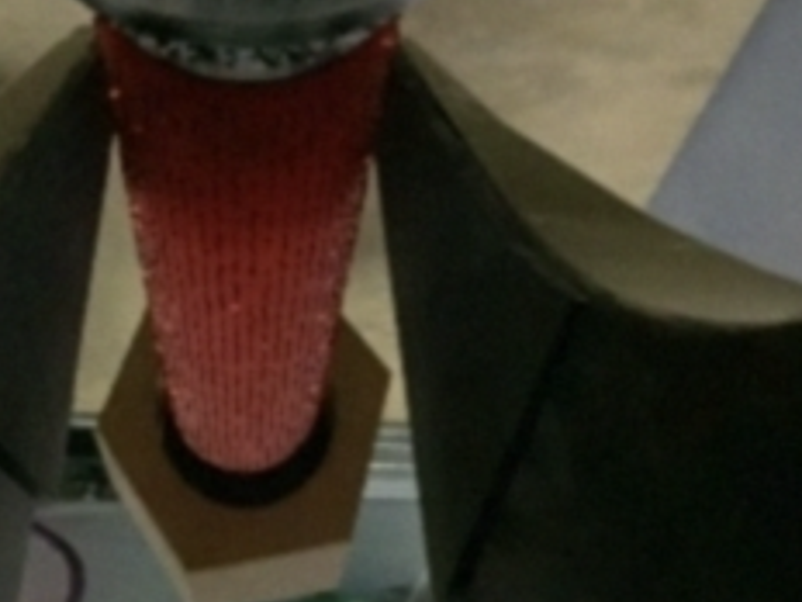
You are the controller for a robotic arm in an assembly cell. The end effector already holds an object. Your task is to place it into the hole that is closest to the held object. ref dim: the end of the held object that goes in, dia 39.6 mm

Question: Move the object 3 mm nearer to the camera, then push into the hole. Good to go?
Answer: Not yet. Swing the object's rear end 2.8° further from the camera, pivoting on its leading end. Then make that move, and push it straight in.
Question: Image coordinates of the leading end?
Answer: (244, 382)
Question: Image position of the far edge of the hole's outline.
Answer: (245, 304)
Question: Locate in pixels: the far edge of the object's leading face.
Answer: (244, 302)
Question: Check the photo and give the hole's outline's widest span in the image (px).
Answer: 203 px
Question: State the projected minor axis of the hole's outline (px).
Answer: 181 px
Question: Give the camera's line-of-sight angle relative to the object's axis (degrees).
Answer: 14.2°
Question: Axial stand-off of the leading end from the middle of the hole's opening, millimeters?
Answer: Hard to tell at this size: about 0 to 14 mm. A closer look would settle it.
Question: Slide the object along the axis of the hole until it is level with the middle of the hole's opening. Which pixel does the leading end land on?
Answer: (244, 385)
